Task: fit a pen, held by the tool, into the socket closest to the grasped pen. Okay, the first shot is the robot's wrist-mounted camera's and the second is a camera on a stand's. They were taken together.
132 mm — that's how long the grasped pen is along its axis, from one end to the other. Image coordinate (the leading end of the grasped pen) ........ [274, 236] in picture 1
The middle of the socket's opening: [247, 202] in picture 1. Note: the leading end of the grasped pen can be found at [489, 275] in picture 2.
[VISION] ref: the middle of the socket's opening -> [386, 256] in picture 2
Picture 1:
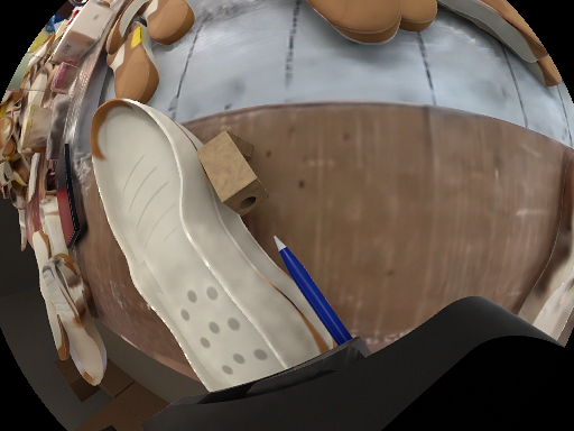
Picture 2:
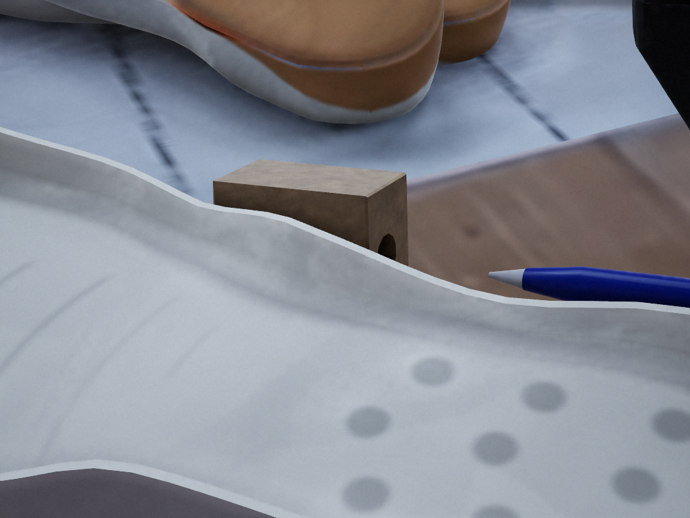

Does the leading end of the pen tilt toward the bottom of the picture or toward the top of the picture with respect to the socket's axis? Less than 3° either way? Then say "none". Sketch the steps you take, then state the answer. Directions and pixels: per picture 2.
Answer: Leading end at [489, 275]
30 mm back along its center line: [630, 291]
If it were straight, that would be at [630, 292]
The difference has a component of 0.8 px toward the top of the picture
At about 5.01 px/mm, that's 0.8 / 5.01 = 0.2 mm
Its back end leans asin(0.2 / 30) = 0° that way
=> none

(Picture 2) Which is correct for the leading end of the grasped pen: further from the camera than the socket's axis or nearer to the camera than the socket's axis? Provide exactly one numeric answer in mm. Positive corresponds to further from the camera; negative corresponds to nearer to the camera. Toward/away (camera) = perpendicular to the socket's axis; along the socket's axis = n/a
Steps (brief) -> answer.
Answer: Picture 2: leading end at [489, 275], socket at [386, 256]
Picture 1: leading end at [274, 236], socket at [247, 202]
Let g be the gap along the axis, d the offset away from picture 2's camera, and s the offset downward in picture 2
s ≈ 1.2 mm
In picture 2 it looks 21.9 mm out along the axis: 0.91 g + 0.41 d = 21.9
In picture 1 it looks 2.5 mm across the axis (right is positive): 0.97 d - 0.24 s = 2.5
Solving: g = 22.8 mm, d = 2.9 mm
=> 2.9
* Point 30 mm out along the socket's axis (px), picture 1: [277, 250]
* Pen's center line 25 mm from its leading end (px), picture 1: [302, 278]
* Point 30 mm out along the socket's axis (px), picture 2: [519, 272]
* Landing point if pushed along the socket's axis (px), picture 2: [391, 262]
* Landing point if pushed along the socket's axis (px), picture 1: [252, 201]

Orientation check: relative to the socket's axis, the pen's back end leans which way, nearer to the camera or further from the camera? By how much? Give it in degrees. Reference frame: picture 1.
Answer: 0°
